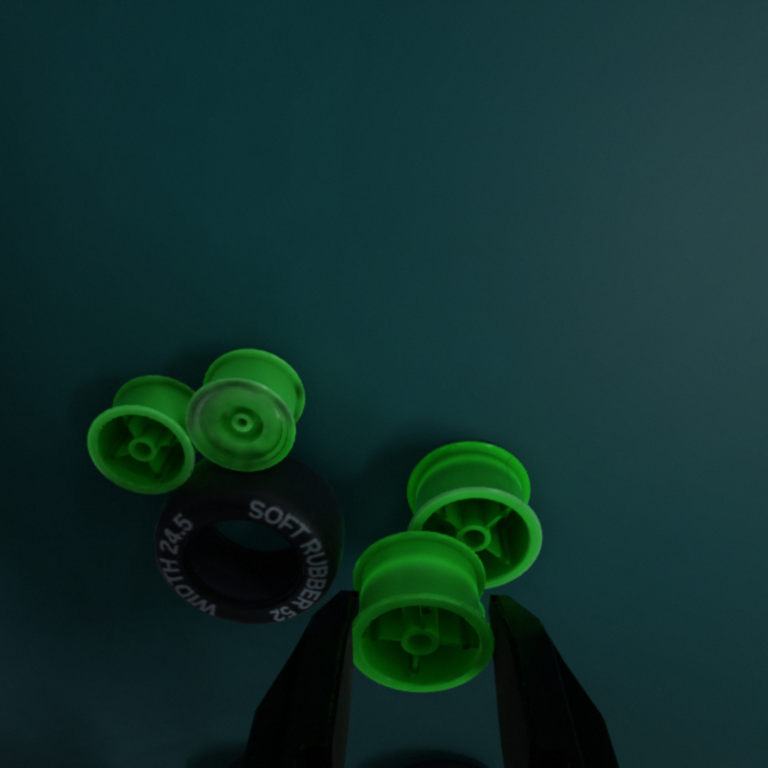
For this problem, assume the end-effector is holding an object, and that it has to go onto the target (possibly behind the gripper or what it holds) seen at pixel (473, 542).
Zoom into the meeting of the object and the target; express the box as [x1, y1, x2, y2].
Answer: [220, 408, 580, 768]
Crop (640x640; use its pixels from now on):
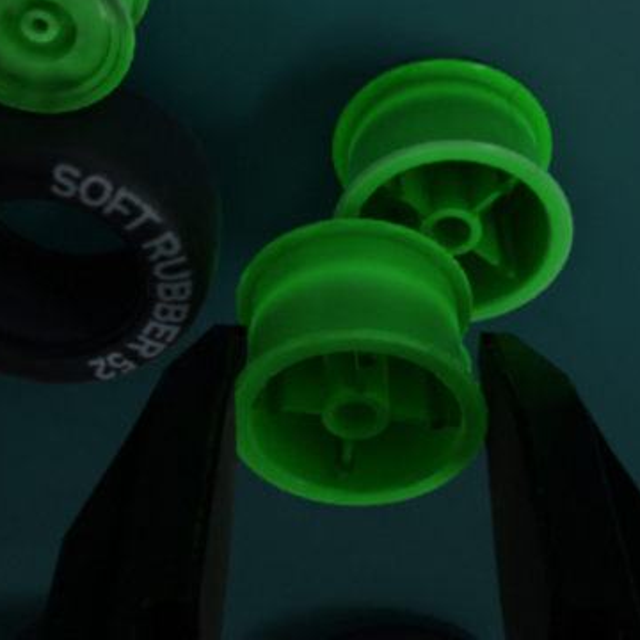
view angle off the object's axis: 47 deg
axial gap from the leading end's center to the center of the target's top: 2.2 mm
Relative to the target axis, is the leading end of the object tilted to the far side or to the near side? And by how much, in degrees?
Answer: 2 deg to the near side
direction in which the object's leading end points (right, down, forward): [0.03, -0.51, 0.86]
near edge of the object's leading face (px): [345, 215]
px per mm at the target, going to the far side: 5.4
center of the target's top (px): [451, 239]
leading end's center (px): [353, 303]
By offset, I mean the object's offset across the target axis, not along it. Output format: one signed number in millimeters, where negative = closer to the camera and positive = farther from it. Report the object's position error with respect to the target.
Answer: 9.5
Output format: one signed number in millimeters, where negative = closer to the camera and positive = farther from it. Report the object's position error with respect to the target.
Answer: 9.5
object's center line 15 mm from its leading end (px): [355, 390]
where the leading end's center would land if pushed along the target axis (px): [353, 292]
